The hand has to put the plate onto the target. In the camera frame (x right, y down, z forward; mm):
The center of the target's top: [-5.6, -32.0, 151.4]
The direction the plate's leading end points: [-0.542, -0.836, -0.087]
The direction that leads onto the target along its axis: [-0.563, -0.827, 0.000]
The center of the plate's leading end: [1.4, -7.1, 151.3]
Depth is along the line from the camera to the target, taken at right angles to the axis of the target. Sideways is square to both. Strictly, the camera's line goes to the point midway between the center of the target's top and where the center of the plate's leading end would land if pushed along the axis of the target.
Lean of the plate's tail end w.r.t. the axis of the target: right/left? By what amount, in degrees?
Left, 1.6°
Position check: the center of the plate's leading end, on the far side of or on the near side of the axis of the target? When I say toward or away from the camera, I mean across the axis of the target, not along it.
Near side
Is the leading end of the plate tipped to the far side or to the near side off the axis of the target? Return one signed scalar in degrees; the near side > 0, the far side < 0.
4.9
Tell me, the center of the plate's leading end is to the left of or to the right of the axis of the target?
Left
